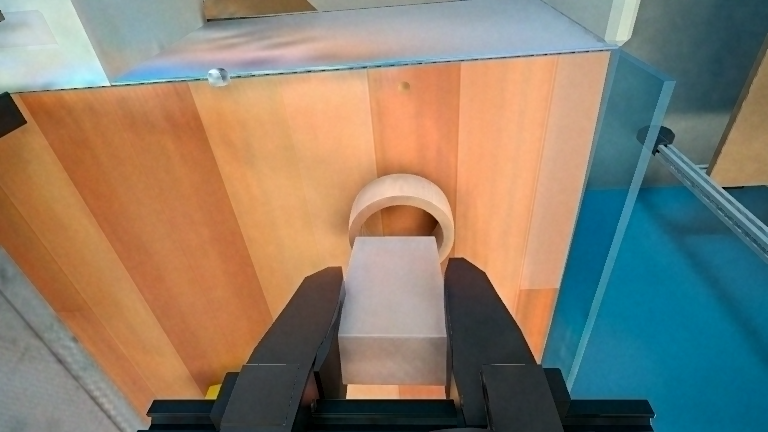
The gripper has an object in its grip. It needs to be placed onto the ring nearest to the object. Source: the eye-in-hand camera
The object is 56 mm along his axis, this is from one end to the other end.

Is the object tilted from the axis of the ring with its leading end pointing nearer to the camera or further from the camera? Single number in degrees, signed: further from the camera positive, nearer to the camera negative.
16
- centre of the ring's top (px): (401, 239)
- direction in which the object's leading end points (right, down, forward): [0.04, -0.36, 0.93]
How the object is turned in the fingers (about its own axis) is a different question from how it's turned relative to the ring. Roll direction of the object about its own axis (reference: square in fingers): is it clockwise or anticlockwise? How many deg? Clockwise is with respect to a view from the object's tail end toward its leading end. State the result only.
clockwise, 1°
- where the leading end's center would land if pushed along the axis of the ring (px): (395, 253)
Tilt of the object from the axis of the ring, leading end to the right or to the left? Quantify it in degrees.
right, 1°
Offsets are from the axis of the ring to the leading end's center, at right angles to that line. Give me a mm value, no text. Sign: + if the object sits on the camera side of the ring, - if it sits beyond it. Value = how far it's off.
-6.9
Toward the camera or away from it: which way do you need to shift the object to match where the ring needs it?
Toward
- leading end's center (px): (395, 273)
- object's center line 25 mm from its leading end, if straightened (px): (395, 328)
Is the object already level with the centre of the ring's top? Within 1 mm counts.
no
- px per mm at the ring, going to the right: 2.7
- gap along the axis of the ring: 10.8 mm
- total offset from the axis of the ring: 7.2 mm
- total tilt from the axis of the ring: 16°
